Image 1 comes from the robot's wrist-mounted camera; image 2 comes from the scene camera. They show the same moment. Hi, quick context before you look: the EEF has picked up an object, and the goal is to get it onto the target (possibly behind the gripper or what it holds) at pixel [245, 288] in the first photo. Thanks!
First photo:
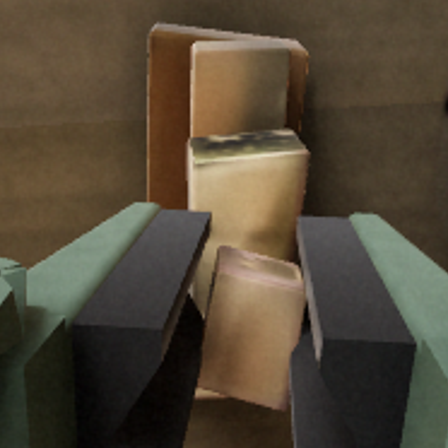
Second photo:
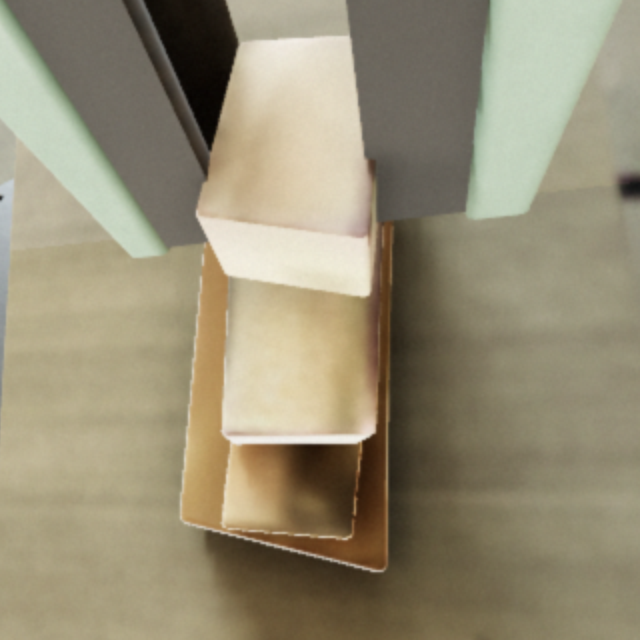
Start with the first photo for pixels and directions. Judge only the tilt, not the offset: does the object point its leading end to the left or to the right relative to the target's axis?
right
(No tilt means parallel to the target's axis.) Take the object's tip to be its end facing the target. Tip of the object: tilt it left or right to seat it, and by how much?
Left by 7°
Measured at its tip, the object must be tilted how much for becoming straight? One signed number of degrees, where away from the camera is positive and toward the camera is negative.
-10°
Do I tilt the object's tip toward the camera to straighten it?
Yes.
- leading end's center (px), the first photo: (252, 312)
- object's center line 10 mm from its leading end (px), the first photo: (250, 337)
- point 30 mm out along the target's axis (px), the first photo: (275, 390)
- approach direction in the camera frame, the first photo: [-0.10, -0.52, 0.85]
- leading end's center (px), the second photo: (310, 205)
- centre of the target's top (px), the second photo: (309, 238)
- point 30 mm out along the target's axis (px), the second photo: (322, 71)
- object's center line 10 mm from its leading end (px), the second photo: (294, 144)
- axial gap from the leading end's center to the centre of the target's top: 8.7 mm
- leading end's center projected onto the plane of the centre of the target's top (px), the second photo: (308, 238)
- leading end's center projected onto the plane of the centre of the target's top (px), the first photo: (245, 288)
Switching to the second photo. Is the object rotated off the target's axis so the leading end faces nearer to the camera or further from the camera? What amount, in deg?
7° nearer
